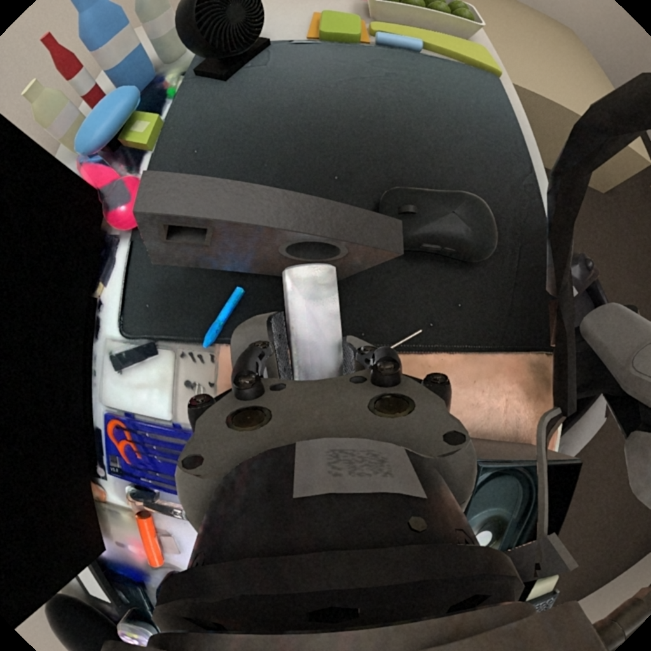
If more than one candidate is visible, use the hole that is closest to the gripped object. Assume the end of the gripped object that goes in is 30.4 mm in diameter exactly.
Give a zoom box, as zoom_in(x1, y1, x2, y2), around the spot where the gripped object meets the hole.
zoom_in(180, 230, 410, 460)
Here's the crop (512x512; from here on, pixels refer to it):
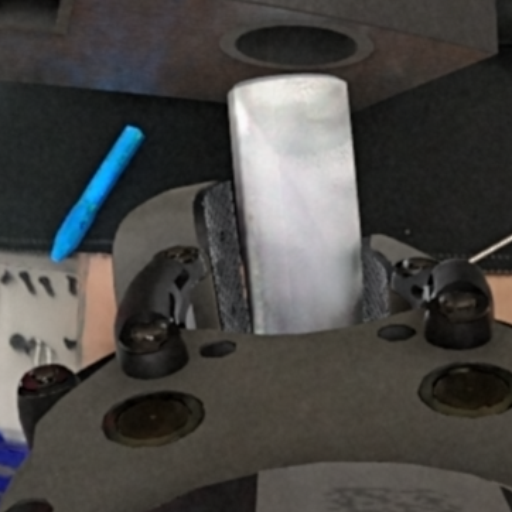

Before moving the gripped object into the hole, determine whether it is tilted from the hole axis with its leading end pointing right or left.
left

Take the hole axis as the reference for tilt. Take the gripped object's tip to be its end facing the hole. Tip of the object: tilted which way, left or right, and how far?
7° to the left

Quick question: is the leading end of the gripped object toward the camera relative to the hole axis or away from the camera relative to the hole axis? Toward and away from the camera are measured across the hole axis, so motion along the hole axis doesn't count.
away

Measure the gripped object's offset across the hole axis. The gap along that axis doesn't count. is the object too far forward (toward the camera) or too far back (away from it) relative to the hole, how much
too far back, 1.8 mm

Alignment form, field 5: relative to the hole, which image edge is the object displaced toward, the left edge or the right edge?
Left edge

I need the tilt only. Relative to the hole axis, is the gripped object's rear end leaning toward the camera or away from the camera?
away

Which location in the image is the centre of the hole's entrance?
(296, 47)

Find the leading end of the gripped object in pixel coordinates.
(286, 80)

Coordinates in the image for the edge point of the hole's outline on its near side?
(297, 25)

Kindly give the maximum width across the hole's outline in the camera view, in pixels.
124 px

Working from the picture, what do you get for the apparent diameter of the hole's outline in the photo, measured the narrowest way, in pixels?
41 px

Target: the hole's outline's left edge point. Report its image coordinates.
(234, 45)

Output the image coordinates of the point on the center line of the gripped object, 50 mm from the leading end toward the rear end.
(303, 274)

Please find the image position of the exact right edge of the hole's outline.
(358, 49)

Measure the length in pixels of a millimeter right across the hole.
3.9

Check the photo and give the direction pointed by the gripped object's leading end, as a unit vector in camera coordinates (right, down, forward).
[-0.09, -1.00, -0.02]

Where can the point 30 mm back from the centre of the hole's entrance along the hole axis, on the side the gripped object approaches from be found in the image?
(292, 161)

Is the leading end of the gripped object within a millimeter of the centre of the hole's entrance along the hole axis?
no

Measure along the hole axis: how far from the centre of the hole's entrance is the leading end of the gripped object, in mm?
8.7 mm

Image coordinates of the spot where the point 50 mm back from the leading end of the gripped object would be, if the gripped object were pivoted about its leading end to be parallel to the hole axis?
(280, 276)

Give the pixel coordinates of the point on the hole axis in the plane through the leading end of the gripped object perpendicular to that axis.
(295, 79)

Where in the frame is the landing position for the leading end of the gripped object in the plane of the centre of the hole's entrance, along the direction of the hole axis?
(287, 48)
